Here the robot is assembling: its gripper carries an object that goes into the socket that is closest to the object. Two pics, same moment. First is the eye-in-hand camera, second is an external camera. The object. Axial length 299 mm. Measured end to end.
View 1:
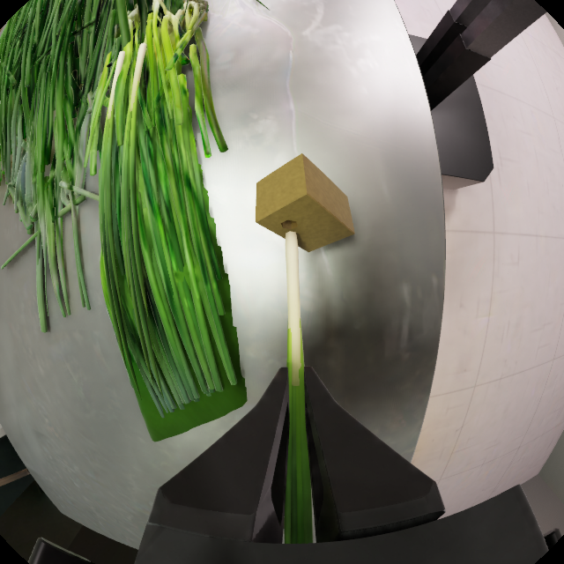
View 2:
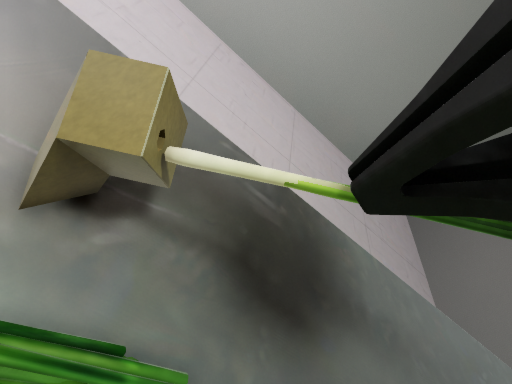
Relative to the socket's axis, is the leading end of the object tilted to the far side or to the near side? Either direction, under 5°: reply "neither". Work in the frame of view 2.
neither
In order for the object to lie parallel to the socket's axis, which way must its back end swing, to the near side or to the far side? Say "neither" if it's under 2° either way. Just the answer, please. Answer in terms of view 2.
neither
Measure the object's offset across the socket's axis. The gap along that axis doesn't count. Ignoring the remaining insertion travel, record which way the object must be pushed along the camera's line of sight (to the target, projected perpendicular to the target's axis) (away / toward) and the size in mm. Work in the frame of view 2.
Toward, 3.6 mm
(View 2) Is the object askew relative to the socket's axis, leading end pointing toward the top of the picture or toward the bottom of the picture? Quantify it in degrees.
0°
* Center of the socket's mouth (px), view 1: (289, 224)
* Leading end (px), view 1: (291, 232)
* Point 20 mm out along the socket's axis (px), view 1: (291, 259)
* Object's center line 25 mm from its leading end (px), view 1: (292, 275)
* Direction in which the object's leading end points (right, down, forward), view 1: [-0.02, -0.93, 0.38]
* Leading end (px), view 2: (164, 152)
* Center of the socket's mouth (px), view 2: (161, 140)
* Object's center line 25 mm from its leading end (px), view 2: (229, 167)
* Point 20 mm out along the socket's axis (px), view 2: (215, 152)
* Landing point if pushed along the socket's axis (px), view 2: (161, 152)
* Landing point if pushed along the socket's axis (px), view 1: (291, 230)
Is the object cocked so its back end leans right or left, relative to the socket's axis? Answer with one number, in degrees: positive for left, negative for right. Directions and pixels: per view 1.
+1
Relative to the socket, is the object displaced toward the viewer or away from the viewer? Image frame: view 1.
Away from the viewer
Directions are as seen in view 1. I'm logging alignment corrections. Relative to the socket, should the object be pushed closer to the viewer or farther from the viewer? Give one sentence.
It should be pushed closer to the viewer.
